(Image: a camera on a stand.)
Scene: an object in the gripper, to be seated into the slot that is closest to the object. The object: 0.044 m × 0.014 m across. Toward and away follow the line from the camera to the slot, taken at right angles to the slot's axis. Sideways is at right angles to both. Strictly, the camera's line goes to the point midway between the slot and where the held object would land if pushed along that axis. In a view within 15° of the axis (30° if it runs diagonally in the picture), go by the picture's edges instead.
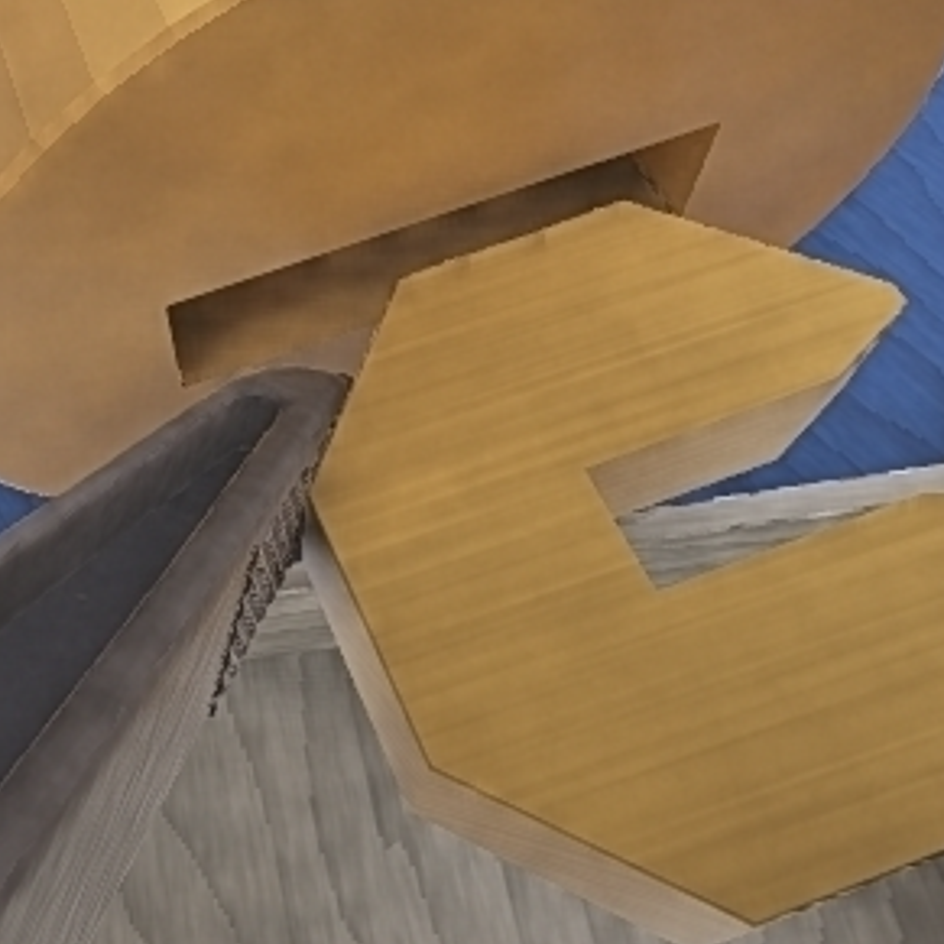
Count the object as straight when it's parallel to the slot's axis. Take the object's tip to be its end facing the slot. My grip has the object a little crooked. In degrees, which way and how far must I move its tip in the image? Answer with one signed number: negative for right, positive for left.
-2°
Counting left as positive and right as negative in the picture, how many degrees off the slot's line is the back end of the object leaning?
-2°
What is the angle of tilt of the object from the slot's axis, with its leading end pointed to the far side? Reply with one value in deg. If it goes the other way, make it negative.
0
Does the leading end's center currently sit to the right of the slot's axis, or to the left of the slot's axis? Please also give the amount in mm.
3.3 mm right
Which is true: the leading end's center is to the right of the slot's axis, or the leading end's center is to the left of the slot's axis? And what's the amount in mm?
3.3 mm right
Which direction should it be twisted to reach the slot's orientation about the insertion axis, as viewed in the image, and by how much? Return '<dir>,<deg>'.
counterclockwise,2
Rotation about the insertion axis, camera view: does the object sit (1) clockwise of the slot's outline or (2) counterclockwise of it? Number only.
1
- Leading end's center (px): [499, 284]
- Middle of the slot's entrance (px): [438, 261]
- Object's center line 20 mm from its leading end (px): [640, 517]
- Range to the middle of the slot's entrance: 11.4 cm
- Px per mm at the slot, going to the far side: 5.3
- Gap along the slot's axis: 4.4 mm
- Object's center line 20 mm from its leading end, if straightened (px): [631, 521]
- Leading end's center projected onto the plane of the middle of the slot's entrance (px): [474, 239]
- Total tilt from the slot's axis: 2 deg
